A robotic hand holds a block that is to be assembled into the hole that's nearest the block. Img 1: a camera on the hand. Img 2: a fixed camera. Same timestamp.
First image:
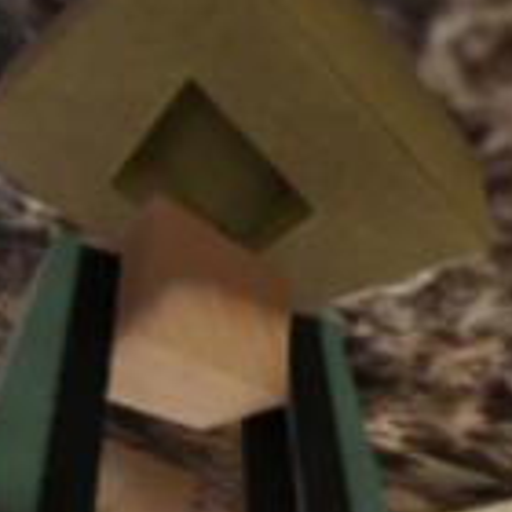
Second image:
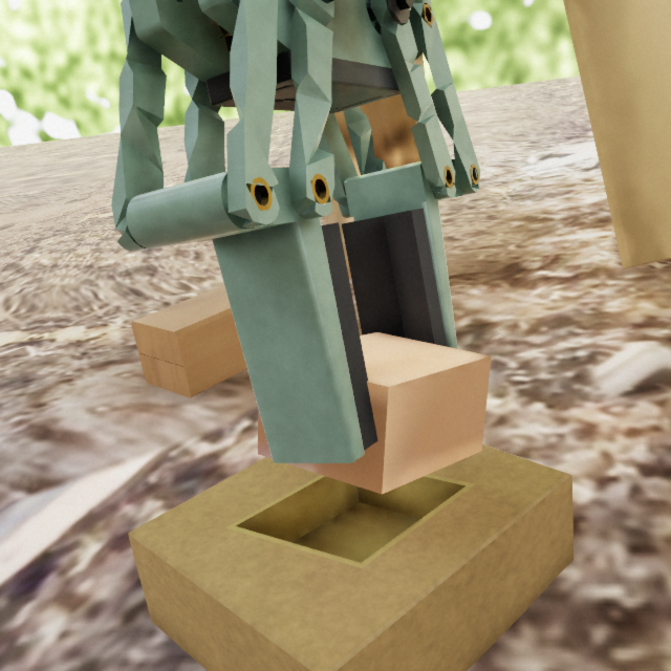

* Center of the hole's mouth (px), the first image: [211, 194]
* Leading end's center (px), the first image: [191, 270]
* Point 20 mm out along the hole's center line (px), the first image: [191, 265]
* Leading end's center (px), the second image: [371, 452]
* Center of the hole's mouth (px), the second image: [351, 505]
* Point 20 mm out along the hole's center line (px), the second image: [342, 439]
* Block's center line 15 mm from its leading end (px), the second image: [374, 397]
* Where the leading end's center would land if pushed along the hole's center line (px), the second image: [378, 505]
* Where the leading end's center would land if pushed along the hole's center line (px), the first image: [207, 215]
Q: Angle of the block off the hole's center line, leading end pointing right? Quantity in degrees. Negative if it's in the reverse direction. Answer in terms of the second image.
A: -10
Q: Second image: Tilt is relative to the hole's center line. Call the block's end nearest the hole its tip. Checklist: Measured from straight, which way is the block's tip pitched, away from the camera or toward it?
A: The tip is pitched 5° toward the camera.
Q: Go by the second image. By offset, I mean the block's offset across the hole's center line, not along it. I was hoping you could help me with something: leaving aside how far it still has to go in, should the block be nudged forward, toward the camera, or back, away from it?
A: back
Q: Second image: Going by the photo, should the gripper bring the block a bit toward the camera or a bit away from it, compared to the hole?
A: A bit away from the camera, 1.5 mm.
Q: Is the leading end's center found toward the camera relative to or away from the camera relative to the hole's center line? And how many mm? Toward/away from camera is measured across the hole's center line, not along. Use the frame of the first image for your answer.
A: Away, 7.2 mm
